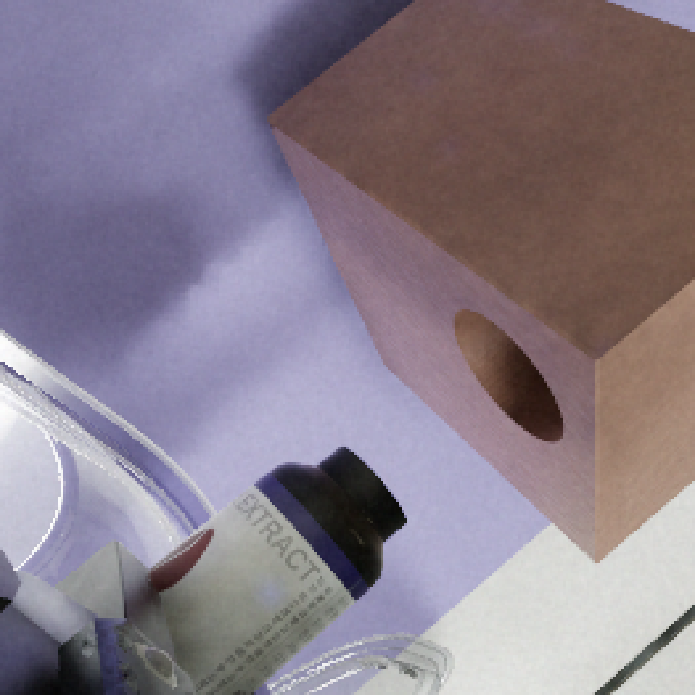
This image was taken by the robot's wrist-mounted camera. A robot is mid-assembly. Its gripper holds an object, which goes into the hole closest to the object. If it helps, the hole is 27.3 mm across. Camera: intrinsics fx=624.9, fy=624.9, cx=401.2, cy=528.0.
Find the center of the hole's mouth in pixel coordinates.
[506, 378]
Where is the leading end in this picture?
[372, 485]
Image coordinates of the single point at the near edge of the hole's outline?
[530, 359]
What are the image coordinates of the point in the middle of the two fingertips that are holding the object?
[142, 659]
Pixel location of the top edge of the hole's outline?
[454, 314]
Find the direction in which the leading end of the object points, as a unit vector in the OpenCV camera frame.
[0.74, -0.65, 0.17]
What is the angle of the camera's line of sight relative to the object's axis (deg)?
79
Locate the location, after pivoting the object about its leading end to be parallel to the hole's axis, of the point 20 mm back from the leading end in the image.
[274, 567]
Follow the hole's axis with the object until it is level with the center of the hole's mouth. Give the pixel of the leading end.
[512, 369]
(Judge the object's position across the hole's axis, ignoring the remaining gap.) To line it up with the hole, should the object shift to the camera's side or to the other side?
the other side
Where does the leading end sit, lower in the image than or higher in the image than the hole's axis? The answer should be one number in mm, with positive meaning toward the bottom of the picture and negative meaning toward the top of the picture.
-0.6
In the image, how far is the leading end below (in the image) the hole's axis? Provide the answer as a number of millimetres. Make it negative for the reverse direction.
-0.6
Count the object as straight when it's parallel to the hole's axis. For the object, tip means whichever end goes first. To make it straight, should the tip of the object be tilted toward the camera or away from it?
The tip should be tilted 7° toward the camera.
